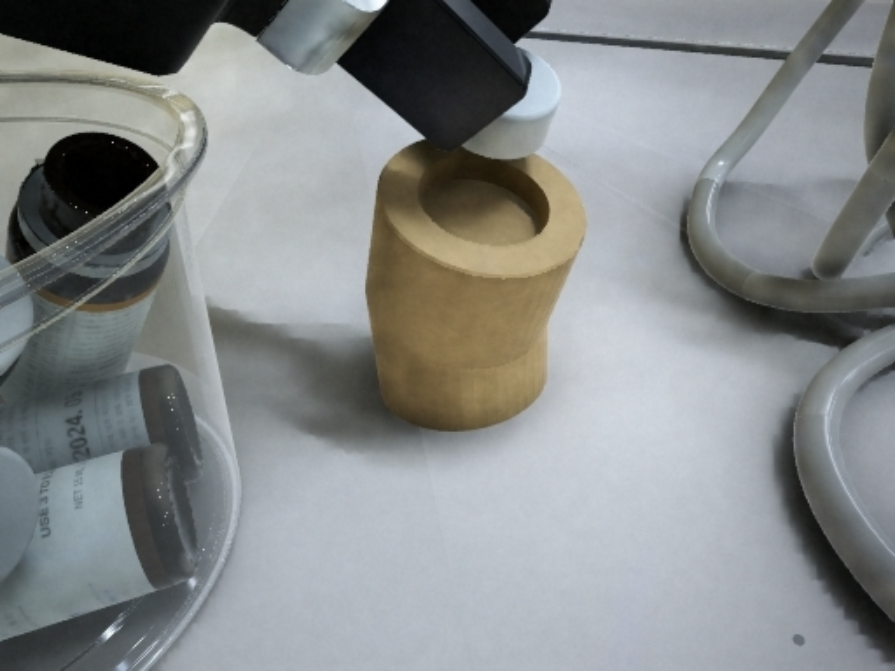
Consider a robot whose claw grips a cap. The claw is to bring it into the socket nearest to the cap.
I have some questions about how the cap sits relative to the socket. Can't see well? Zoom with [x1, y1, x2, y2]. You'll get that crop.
[370, 60, 640, 330]
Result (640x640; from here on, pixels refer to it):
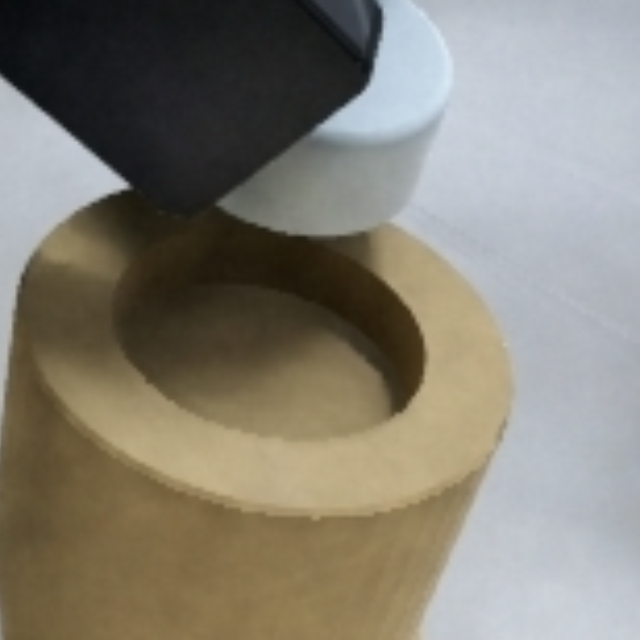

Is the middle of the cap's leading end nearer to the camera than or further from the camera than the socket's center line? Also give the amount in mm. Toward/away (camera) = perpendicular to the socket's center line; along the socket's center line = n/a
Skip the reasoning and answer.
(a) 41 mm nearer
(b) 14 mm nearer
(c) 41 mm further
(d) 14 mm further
d

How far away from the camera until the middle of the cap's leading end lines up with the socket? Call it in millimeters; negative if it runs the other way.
-14

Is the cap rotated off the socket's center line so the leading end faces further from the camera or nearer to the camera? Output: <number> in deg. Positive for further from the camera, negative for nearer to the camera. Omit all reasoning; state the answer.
7

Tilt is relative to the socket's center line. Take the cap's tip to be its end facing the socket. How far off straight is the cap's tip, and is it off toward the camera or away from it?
7°, away from the camera

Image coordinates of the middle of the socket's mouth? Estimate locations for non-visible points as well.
(270, 328)

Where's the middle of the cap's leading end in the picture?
(294, 143)

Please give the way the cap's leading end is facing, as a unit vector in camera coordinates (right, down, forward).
[-0.16, 0.53, 0.83]

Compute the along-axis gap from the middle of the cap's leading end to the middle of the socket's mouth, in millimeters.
8 mm

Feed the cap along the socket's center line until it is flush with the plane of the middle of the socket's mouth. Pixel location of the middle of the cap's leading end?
(274, 222)
